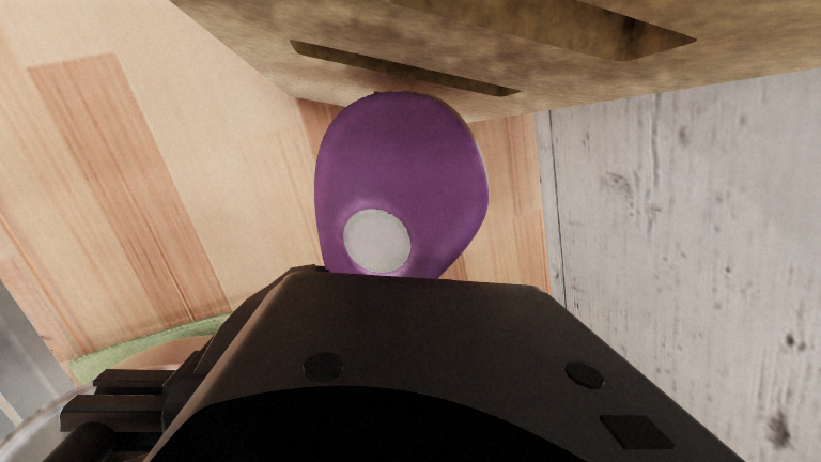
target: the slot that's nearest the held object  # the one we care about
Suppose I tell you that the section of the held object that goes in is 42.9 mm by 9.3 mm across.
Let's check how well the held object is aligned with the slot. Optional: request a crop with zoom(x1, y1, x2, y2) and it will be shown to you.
zoom(220, 0, 590, 370)
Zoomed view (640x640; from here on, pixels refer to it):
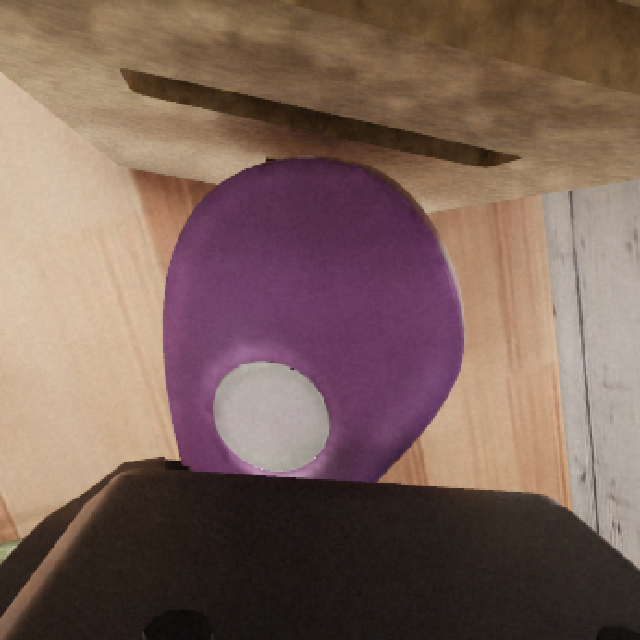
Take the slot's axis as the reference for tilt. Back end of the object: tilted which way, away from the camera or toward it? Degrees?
Away from the camera, 10°
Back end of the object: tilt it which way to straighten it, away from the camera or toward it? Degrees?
Toward the camera, 10°
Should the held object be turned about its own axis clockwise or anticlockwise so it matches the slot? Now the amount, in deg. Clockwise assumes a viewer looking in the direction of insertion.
clockwise, 22°
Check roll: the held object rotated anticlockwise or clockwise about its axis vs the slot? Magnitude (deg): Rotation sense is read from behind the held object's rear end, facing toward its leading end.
anticlockwise, 22°
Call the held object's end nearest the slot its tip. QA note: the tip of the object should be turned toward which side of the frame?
Right
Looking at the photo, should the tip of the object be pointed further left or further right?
It should be pointed further right.
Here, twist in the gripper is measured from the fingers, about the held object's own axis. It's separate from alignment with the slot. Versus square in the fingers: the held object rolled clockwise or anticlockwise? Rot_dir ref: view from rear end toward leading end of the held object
anticlockwise
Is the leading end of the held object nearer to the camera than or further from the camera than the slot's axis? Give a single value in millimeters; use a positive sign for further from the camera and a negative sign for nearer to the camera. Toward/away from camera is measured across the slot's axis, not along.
7
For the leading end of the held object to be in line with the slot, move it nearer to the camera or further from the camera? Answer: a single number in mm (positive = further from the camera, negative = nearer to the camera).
-7
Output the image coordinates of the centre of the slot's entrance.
(329, 125)
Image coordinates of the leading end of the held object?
(327, 156)
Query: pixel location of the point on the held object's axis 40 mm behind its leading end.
(301, 435)
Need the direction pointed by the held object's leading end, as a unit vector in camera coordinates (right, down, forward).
[0.10, -0.91, -0.41]
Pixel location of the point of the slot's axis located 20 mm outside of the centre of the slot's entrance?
(303, 302)
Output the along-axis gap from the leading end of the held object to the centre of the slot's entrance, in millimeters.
2 mm
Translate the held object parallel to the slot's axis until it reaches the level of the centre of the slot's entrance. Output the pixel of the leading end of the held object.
(330, 139)
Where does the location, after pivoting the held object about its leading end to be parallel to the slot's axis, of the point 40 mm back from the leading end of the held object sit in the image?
(284, 452)
